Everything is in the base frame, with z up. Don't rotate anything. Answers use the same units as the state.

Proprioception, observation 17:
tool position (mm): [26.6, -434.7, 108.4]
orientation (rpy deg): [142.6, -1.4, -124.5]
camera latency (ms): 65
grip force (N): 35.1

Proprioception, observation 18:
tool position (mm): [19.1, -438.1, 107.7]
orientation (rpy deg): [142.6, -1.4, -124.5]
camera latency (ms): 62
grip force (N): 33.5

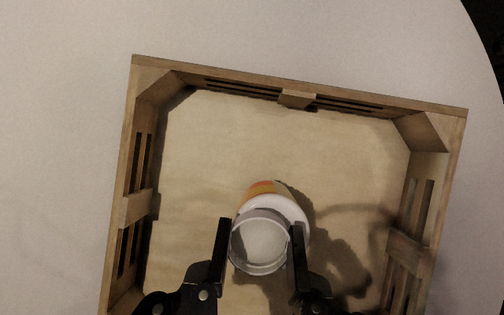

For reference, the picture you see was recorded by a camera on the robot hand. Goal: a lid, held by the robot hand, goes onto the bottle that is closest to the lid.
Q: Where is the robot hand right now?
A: [19.1, -438.1, 107.7]
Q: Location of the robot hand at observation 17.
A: [26.6, -434.7, 108.4]
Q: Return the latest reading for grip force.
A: 33.5 N
